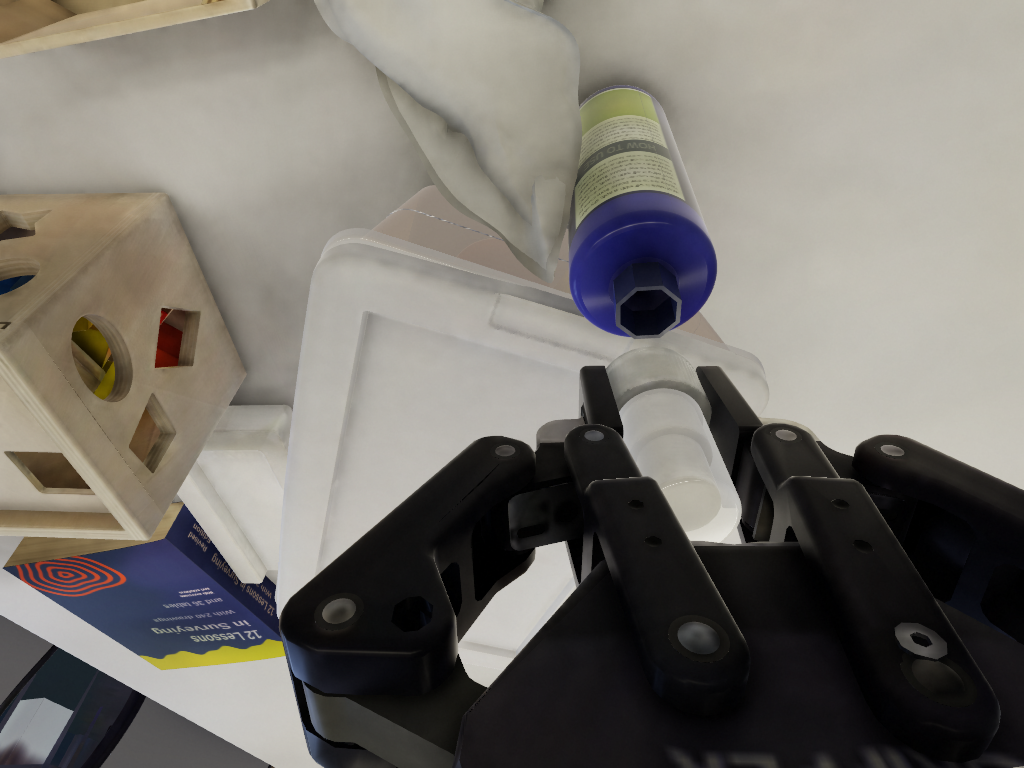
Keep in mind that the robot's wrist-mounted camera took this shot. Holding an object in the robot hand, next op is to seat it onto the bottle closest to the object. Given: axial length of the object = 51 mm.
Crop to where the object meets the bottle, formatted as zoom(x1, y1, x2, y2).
zoom(420, 230, 870, 680)
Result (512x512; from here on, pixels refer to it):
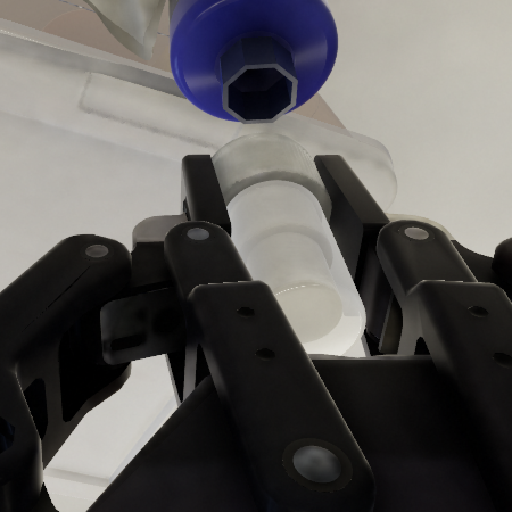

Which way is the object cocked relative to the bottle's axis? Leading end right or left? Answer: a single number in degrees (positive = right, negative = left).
-5

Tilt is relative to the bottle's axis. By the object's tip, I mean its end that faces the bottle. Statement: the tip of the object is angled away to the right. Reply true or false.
false

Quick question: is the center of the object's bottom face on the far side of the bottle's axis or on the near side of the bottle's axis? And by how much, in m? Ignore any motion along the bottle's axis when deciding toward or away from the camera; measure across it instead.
Near side, 0.0017 m

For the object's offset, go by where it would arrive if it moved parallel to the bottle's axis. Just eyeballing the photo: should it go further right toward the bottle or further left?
It should go further right.

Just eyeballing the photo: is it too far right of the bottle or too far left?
It's too far left.

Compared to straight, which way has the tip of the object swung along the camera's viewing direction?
Away from the camera

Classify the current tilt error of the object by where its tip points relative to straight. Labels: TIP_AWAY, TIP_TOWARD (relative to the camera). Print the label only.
TIP_AWAY
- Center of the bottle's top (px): (259, 94)
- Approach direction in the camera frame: [0.06, -0.67, 0.74]
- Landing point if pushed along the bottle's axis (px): (244, 93)
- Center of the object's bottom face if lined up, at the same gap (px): (276, 184)
